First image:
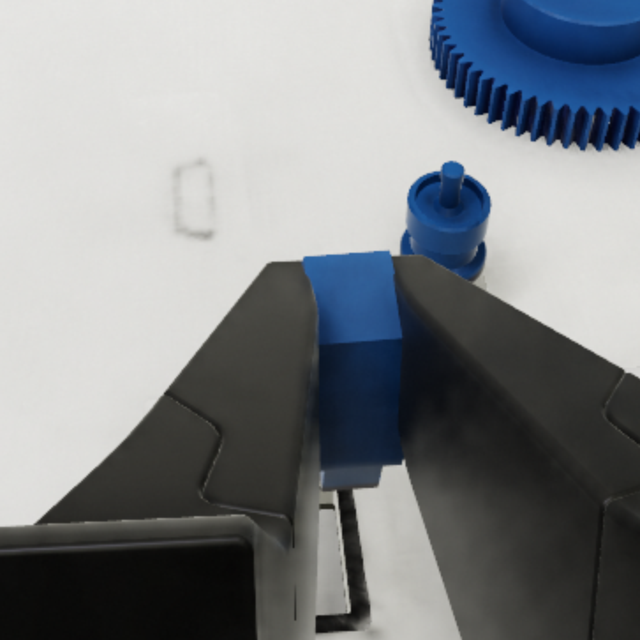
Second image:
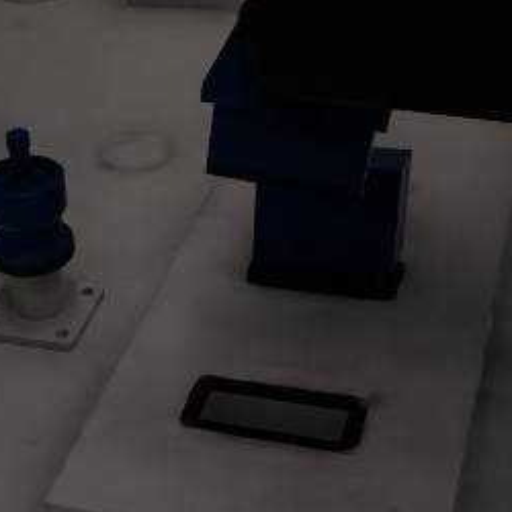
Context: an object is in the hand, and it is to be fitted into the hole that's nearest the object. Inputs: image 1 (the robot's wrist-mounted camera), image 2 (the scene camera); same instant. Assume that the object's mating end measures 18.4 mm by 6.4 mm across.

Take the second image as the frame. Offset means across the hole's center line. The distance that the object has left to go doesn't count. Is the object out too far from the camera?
Yes
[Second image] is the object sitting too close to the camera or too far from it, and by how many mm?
too far from the camera, 2.5 mm
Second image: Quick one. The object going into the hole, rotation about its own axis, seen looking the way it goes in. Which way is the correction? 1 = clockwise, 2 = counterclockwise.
1
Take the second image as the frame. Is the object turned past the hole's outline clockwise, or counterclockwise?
counterclockwise
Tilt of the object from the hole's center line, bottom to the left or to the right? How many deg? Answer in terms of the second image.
7° left
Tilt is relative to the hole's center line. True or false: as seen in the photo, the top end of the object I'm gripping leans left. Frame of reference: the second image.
False
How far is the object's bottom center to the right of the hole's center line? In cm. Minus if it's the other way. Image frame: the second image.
0.09
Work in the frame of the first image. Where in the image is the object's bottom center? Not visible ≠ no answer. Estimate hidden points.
(338, 410)
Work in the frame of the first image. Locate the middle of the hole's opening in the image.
(316, 542)
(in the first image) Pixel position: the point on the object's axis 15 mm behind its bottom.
(346, 351)
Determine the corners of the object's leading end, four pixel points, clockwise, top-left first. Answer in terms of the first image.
(302, 341), (354, 336), (378, 487), (321, 492)
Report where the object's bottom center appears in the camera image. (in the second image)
(285, 175)
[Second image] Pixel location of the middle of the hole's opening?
(273, 413)
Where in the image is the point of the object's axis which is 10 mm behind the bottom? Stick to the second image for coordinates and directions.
(298, 99)
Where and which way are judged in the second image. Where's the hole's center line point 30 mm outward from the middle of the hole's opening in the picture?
(276, 223)
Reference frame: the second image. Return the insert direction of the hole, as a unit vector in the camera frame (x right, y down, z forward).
[0.12, 0.78, 0.61]
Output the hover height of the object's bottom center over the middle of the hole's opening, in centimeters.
3.52
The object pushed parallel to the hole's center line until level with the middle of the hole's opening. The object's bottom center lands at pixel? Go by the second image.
(280, 401)
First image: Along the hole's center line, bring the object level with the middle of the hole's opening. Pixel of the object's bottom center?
(335, 544)
